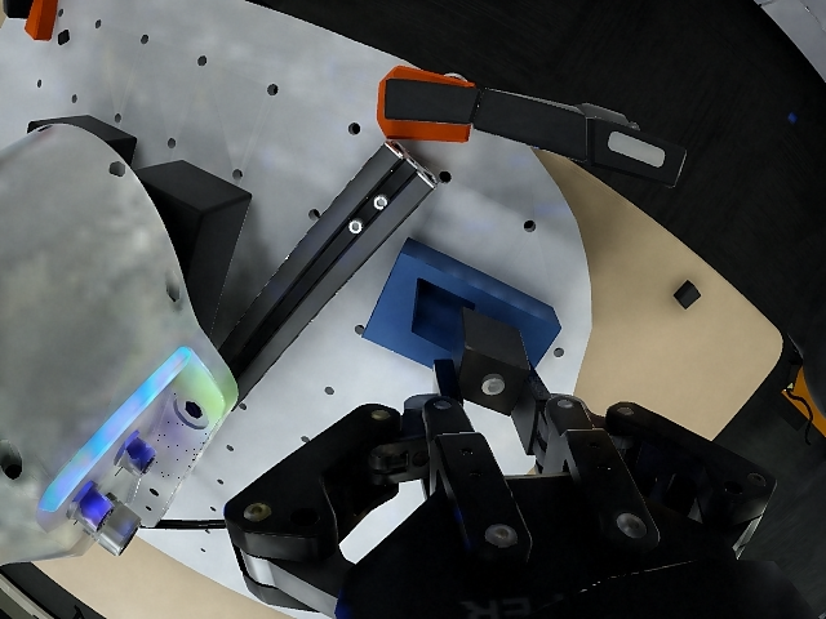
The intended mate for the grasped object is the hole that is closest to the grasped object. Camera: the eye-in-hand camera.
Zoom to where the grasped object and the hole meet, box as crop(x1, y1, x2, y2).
crop(330, 200, 600, 470)
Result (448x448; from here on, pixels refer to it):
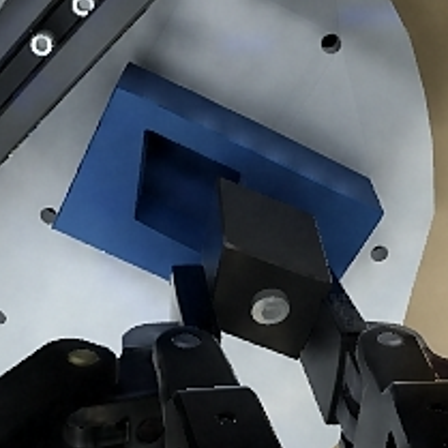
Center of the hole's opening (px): x=186, y=199
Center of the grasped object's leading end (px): x=253, y=236
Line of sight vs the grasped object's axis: 39°
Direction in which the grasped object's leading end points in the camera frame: [0.03, -0.56, 0.83]
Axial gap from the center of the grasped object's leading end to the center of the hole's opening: 4 mm
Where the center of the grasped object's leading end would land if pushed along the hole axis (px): x=253, y=227
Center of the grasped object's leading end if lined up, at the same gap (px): x=185, y=207
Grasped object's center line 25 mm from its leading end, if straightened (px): x=256, y=292
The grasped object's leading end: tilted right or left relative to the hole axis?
Left
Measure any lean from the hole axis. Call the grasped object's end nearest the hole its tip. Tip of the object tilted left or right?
Left
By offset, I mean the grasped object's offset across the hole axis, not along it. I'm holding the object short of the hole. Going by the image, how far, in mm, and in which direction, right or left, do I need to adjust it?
16 mm, left
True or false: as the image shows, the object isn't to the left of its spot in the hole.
True
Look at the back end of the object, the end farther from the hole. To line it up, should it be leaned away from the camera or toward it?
Toward it
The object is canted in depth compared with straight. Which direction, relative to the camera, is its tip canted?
Toward the camera
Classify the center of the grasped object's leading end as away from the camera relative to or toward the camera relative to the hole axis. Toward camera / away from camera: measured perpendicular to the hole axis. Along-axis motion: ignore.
Away
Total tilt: 11°
